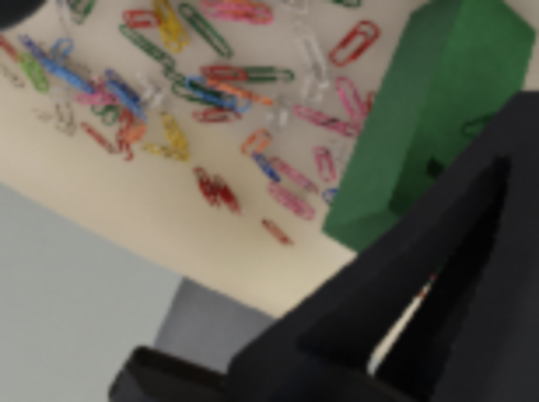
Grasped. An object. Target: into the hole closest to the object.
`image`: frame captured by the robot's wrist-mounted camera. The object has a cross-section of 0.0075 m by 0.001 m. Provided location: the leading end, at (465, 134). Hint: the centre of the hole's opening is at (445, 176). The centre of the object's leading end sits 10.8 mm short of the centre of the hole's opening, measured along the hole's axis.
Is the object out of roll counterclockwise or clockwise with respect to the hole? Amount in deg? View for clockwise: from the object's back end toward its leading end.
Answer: Hard to tell from this view: somewhere between 3° clockwise and 30° counterclockwise. I'd look again from closer, or from another side.

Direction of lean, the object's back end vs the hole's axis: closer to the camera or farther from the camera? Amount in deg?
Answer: Unclear from this view: probably between 14° closer and 22° farther. I'd look again from closer, or from another side.

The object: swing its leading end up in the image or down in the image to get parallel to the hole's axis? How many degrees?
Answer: Can't tell exactly from this view: somewhere between 3° up and 33° down. I'd look again from closer, or from another side.

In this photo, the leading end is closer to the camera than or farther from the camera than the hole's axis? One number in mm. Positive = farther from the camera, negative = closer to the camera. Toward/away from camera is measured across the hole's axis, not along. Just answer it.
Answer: 0

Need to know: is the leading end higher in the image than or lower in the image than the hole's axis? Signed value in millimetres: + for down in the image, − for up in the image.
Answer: -7
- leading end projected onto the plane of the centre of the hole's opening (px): (433, 148)
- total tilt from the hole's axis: 5°
